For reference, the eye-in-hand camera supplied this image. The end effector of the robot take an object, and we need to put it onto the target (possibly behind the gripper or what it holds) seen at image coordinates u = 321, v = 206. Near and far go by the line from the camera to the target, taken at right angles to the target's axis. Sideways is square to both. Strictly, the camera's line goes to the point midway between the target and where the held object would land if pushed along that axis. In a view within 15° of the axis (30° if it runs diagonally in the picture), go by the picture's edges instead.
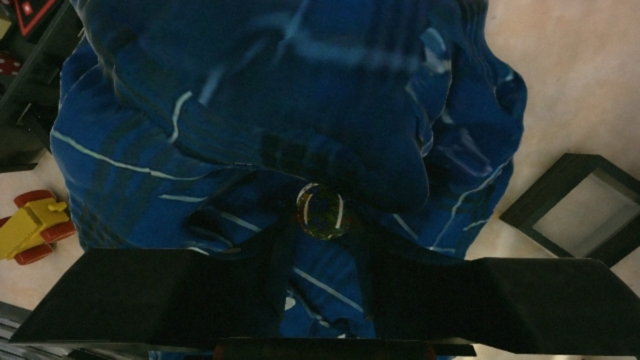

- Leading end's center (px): (325, 211)
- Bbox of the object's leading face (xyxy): [296, 183, 354, 238]
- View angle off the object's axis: 21°
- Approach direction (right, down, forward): [0.15, -0.19, 0.97]
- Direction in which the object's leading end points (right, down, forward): [0.02, -0.20, 0.98]
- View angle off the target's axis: 21°
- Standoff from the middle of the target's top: 12.7 mm
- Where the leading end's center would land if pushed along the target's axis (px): (327, 206)

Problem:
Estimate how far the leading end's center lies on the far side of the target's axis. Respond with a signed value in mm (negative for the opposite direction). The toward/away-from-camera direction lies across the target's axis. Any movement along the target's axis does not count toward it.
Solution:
-1.8
